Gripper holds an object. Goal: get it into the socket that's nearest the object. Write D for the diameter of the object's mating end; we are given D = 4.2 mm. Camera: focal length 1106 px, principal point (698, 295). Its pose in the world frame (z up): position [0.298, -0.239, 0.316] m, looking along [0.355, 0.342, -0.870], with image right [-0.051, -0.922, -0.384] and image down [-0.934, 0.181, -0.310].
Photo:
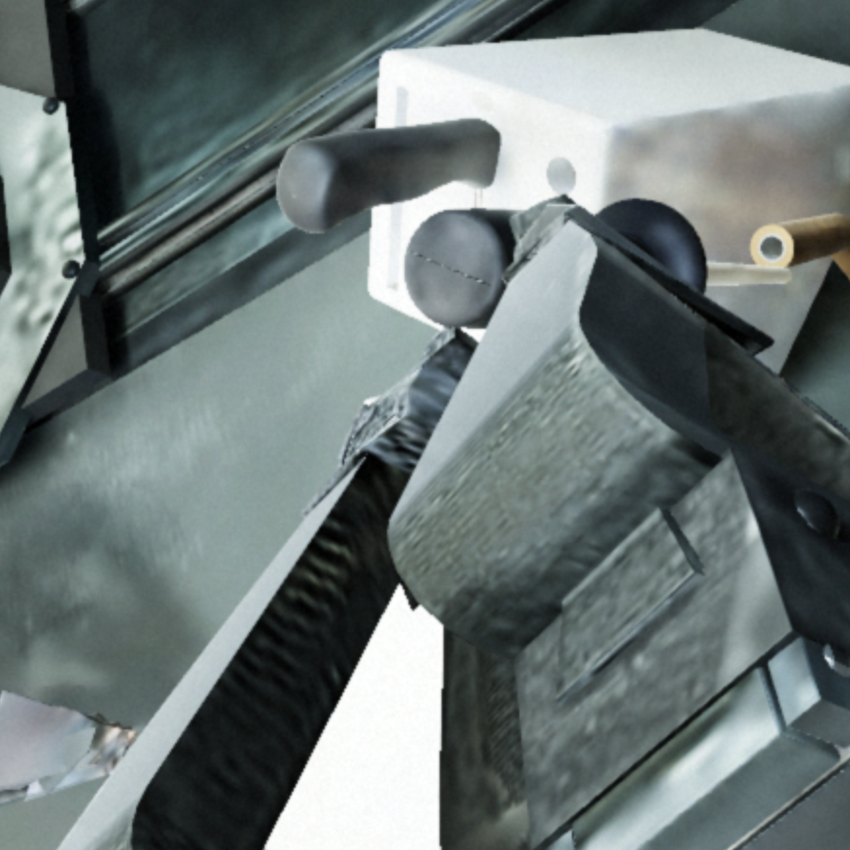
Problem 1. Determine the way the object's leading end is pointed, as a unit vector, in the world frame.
[0.32, -0.03, -0.95]
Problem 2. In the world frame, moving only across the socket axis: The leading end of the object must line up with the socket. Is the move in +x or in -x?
+x
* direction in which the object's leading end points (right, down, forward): [0.38, -0.01, 0.93]
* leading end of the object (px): (785, 275)
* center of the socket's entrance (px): (771, 248)
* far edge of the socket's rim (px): (760, 251)
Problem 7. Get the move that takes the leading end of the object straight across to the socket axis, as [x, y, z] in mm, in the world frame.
[6.2, 2.9, 2.6]
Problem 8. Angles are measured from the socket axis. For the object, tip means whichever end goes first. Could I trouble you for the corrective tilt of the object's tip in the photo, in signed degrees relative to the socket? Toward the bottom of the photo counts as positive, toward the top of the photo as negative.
-6°
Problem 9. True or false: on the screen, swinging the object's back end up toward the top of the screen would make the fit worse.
True
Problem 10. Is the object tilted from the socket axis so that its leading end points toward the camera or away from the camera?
away
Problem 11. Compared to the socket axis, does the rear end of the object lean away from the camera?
no
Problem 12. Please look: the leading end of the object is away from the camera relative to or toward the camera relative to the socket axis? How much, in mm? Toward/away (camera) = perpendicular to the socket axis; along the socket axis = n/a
toward, 2.4 mm
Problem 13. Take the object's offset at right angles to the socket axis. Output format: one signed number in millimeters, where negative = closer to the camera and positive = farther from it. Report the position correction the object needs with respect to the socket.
2.4
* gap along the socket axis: 2.6 mm
